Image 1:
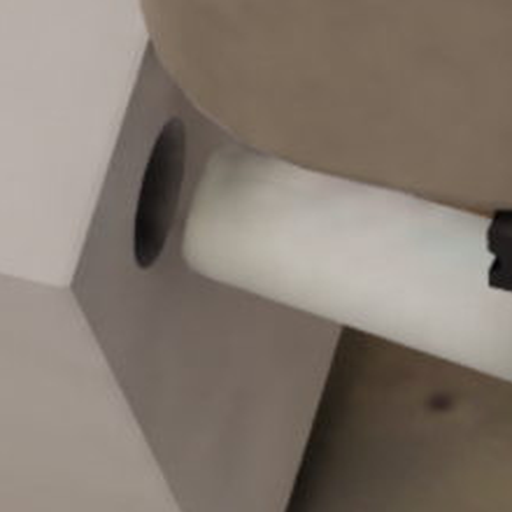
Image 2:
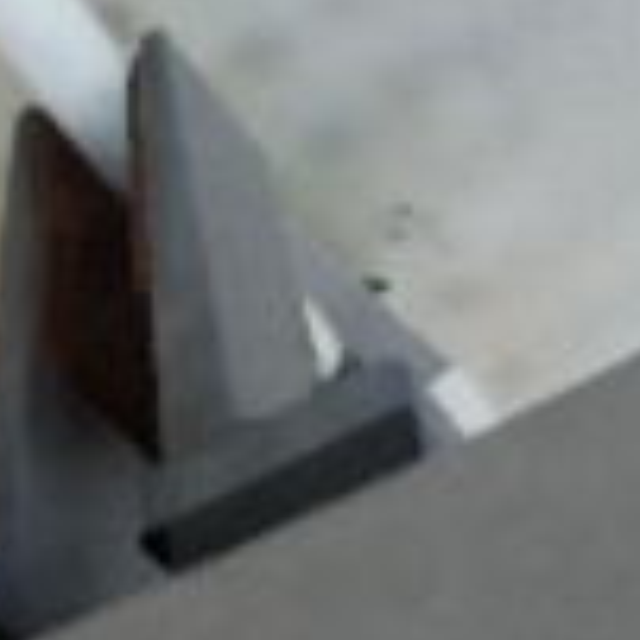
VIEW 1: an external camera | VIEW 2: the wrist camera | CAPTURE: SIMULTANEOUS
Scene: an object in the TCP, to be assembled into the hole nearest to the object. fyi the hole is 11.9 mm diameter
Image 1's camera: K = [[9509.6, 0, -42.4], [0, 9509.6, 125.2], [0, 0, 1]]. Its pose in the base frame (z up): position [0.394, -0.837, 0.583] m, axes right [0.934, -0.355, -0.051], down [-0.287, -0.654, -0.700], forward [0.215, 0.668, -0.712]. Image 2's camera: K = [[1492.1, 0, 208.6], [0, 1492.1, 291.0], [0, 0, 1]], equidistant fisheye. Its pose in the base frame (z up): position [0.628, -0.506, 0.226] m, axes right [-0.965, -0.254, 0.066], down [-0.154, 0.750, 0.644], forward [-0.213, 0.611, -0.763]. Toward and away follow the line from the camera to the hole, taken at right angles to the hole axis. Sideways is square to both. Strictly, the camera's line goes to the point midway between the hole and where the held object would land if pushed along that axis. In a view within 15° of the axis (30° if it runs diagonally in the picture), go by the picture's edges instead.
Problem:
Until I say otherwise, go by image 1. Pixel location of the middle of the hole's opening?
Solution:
(160, 192)

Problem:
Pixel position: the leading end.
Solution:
(197, 203)

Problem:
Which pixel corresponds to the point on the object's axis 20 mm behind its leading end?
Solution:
(447, 281)

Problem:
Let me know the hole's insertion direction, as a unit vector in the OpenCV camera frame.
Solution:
[-0.94, -0.21, 0.28]

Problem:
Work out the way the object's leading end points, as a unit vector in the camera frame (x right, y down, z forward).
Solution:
[-0.94, -0.29, 0.19]

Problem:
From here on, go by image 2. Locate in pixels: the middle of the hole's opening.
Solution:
(331, 382)

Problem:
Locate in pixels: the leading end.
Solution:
(316, 369)

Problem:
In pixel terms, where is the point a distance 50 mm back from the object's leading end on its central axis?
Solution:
(116, 124)

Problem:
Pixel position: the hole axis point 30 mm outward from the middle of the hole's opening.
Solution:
(219, 257)

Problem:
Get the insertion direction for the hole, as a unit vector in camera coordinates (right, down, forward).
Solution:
[0.56, 0.61, 0.56]

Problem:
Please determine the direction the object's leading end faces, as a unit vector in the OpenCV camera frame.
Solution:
[0.57, 0.68, 0.47]

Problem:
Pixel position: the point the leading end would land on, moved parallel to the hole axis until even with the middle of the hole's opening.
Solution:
(325, 379)

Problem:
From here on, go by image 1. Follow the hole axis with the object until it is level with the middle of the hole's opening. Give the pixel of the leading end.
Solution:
(164, 196)

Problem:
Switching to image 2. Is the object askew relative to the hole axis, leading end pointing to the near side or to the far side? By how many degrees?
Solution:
Near side, 6 degrees

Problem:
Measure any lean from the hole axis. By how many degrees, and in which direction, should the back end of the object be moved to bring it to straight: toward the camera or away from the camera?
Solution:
6°, toward the camera

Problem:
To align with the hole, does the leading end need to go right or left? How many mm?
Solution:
Right, 0.3 mm

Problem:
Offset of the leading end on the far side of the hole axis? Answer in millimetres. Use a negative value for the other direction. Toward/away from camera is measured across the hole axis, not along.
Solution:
1.5

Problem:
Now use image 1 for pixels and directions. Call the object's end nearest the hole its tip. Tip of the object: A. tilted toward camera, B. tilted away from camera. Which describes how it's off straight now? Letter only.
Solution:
A

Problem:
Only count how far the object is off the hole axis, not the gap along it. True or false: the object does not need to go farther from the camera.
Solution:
True

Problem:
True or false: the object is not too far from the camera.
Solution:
False
